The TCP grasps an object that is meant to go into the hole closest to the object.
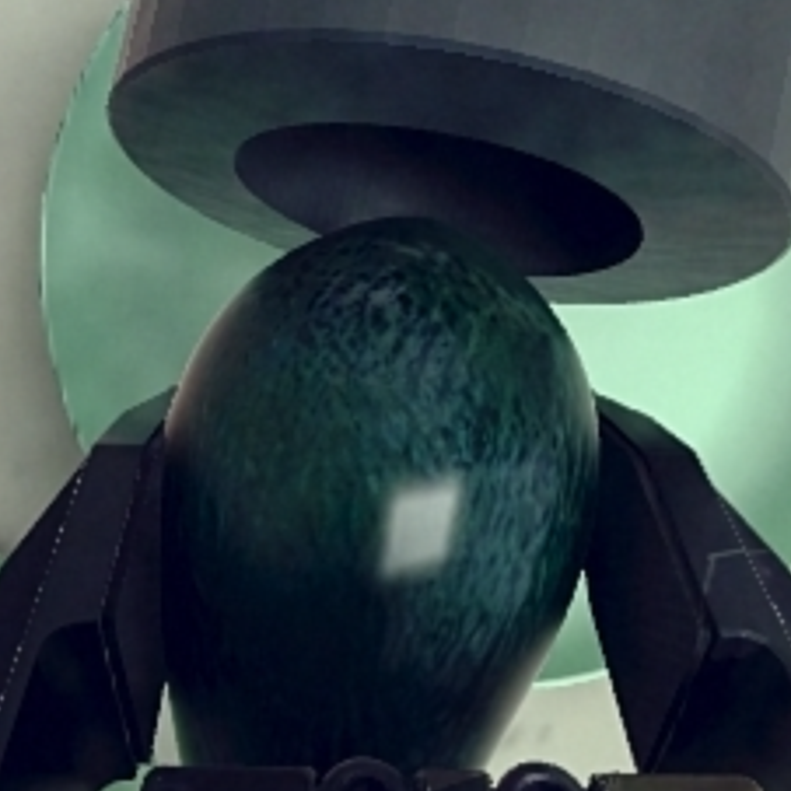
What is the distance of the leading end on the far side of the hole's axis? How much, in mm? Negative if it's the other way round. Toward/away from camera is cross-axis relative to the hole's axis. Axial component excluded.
-5.3
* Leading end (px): (428, 222)
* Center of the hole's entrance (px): (432, 215)
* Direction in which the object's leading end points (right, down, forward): [0.21, -0.98, 0.05]
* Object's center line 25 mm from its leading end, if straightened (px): (390, 400)
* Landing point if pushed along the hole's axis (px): (432, 202)
